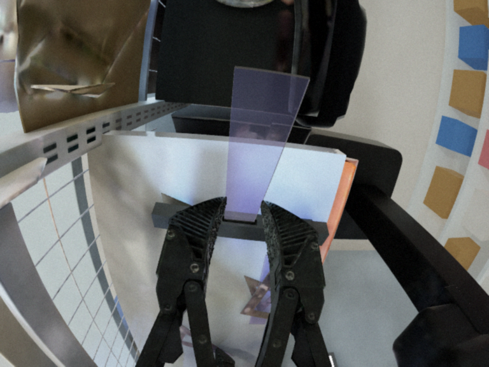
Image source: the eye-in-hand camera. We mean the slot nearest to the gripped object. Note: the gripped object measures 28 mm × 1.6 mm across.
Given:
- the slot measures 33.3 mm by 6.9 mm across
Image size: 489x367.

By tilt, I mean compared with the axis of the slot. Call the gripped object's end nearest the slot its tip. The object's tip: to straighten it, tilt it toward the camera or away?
Toward, by 19°.

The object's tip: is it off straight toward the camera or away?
Away, by 19°.

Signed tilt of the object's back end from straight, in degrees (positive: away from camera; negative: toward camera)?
-19°
